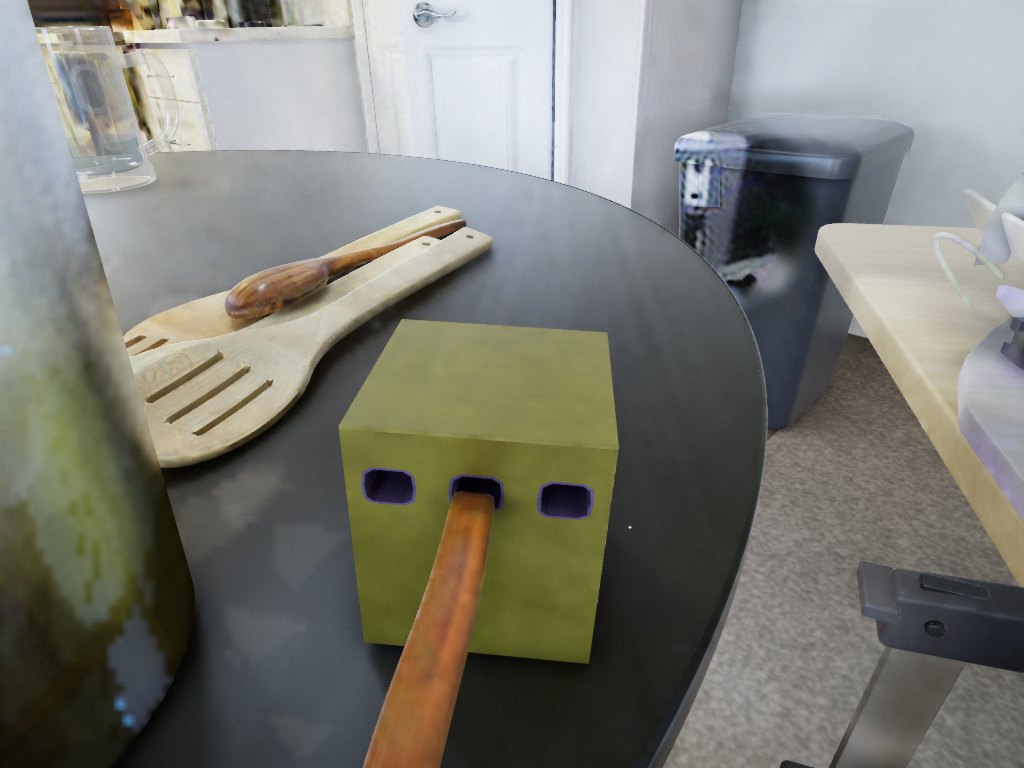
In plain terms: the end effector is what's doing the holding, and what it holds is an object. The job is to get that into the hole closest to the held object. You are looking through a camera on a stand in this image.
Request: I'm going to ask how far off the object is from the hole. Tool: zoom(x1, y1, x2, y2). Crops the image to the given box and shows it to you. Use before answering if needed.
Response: zoom(410, 440, 630, 660)
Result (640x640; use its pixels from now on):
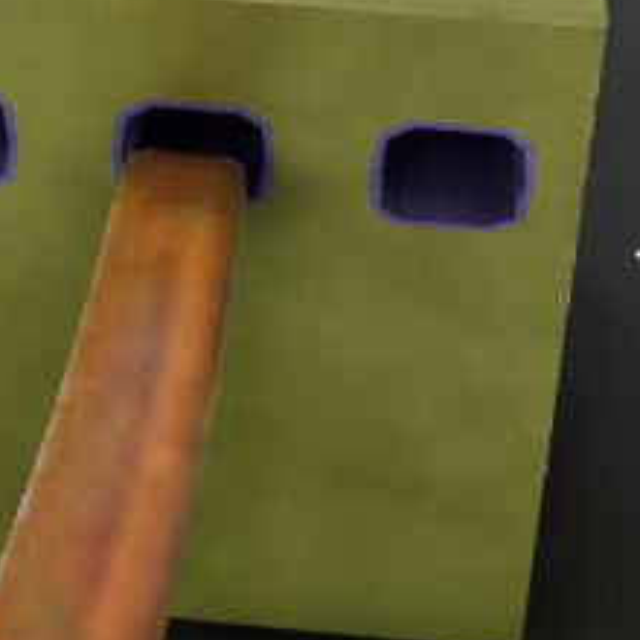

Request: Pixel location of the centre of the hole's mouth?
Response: (192, 156)

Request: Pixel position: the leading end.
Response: (185, 183)

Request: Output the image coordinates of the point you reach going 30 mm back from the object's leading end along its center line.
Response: (117, 449)

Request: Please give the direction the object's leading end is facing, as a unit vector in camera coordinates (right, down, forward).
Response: [0.08, -0.37, 0.93]

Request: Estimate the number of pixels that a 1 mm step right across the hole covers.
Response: 13.3

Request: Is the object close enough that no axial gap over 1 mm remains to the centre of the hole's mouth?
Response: Yes

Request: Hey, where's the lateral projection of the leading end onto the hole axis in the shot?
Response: (191, 162)

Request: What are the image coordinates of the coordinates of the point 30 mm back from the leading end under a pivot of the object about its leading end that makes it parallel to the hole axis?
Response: (118, 497)

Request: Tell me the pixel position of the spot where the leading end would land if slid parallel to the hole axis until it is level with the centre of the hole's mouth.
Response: (186, 177)

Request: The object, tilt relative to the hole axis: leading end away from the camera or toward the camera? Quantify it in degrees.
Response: Away, 7.4°

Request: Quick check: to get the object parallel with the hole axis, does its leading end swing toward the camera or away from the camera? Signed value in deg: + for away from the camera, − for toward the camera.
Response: -7.4

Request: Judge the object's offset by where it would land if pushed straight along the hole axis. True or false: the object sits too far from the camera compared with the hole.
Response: True

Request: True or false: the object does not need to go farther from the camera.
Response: True

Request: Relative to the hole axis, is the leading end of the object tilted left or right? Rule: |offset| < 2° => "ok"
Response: ok

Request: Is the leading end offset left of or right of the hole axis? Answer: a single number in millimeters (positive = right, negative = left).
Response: -0.1

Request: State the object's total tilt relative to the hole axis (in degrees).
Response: 7.5°

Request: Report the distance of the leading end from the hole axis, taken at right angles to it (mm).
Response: 2.1 mm
